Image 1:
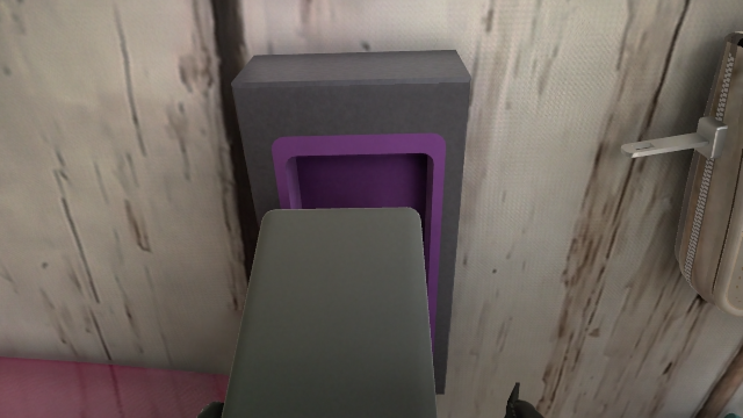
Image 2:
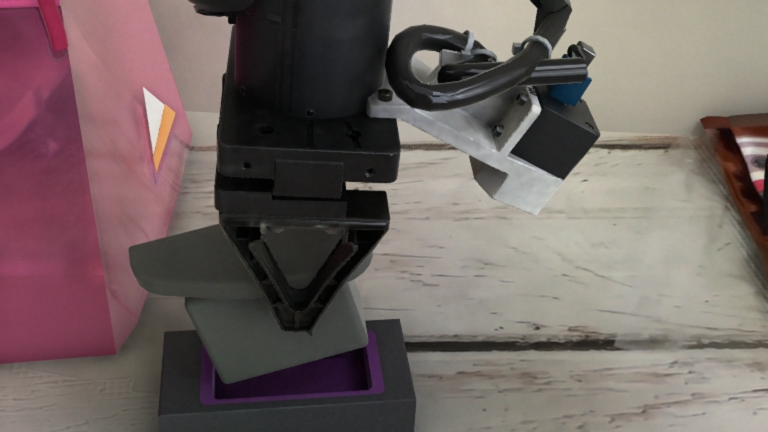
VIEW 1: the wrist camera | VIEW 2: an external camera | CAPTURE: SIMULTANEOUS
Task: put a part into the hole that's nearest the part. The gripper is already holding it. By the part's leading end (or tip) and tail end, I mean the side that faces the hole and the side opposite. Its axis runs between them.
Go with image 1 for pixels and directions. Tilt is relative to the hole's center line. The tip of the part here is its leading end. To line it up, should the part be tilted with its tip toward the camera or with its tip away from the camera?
Tilt it 16.3° with its tip away from the camera.
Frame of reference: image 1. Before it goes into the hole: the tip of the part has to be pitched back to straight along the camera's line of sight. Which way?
Away from the lens
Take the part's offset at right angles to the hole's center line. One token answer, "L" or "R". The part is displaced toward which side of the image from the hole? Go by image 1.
L
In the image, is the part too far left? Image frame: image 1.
Yes
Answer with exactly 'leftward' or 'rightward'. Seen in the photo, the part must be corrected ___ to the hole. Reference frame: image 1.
rightward
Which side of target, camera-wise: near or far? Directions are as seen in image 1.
Near.
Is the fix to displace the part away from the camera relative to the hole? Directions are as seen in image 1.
Yes
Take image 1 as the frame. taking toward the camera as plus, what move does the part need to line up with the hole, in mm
-1.7 mm
